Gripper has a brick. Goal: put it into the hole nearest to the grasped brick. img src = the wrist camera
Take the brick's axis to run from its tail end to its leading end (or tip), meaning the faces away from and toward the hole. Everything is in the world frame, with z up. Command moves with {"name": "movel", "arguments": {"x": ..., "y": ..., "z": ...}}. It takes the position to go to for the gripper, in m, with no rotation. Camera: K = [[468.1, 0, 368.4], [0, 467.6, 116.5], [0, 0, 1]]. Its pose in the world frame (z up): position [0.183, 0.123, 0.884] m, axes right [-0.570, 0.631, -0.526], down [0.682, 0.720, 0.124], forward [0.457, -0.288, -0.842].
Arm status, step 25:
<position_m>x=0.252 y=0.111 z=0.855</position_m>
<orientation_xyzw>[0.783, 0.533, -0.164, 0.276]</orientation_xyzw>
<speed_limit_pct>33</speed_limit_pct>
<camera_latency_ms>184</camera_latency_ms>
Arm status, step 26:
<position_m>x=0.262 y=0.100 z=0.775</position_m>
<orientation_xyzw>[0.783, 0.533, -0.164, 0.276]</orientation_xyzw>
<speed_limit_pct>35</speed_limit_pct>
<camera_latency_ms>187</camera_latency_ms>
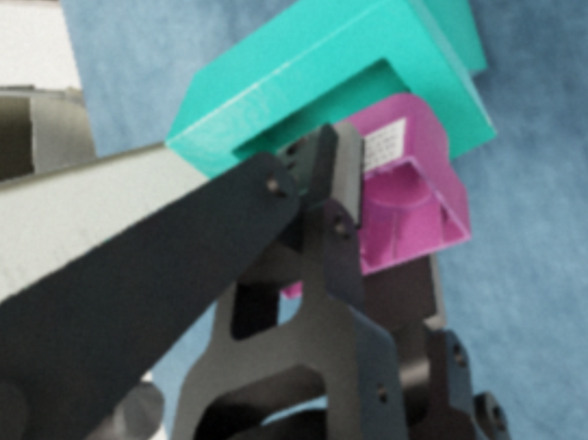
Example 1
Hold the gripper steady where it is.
{"name": "movel", "arguments": {"x": 0.262, "y": 0.100, "z": 0.775}}
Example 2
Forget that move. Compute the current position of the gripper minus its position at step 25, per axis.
x=0.010 y=-0.011 z=-0.080
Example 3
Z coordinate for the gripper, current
0.775 m
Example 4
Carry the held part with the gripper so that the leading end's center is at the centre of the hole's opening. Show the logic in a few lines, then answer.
Now at x=0.262 y=0.100 z=0.775
Move by x=0.004 y=-0.010 z=0.001
x: 0.262 + 0.004 = 0.266
y: 0.100 - 0.010 = 0.090
z: 0.775 + 0.001 = 0.776
Final answer: {"name": "movel", "arguments": {"x": 0.266, "y": 0.090, "z": 0.776}}
